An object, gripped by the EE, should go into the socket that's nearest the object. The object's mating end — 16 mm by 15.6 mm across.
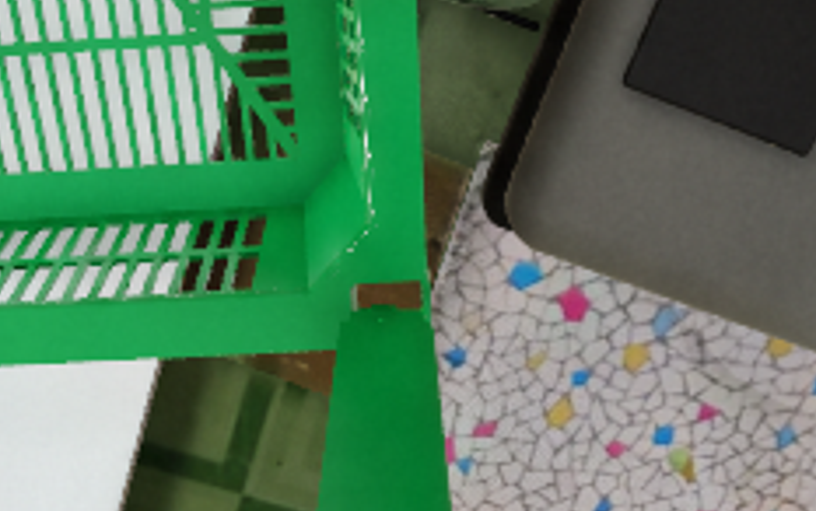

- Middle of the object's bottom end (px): (388, 344)
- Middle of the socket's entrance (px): (389, 317)
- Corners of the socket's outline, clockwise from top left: (350, 284), (423, 280), (426, 349), (355, 353)
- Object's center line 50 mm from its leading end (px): (387, 448)
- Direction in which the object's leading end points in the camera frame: [0.00, -0.49, 0.87]
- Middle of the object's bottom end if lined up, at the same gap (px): (389, 332)
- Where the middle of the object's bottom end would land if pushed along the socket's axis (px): (388, 328)

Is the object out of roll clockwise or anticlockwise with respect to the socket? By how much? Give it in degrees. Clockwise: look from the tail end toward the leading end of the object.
Clockwise, 2 degrees
